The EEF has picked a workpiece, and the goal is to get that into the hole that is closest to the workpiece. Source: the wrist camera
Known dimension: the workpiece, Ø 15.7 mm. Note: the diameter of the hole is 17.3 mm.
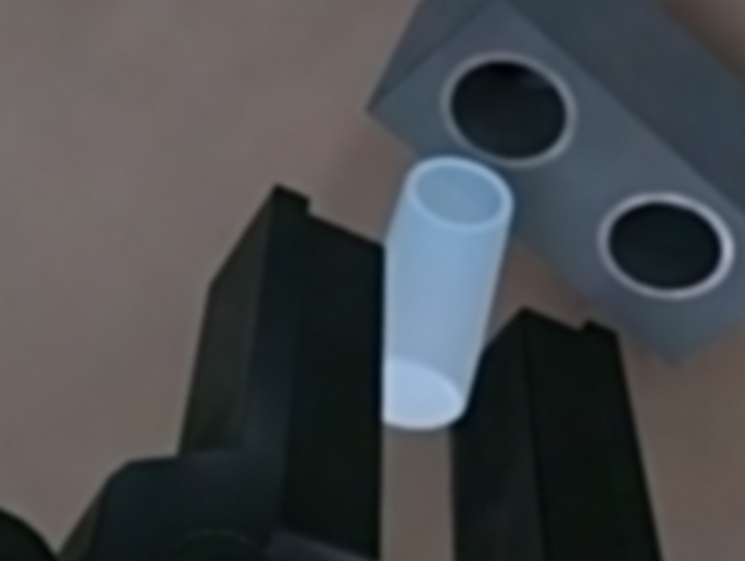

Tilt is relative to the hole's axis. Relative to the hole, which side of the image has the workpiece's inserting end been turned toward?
Left
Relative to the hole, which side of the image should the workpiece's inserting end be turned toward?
Right
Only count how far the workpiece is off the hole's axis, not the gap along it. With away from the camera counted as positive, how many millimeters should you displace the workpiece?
-6.6 mm
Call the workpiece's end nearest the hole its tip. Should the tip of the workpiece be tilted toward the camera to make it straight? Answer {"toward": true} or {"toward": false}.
{"toward": false}
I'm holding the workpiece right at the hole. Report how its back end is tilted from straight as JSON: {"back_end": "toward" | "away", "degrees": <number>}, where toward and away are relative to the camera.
{"back_end": "away", "degrees": 10}
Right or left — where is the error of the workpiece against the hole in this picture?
Left
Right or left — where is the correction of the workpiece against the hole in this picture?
Right
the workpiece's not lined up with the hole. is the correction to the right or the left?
to the right
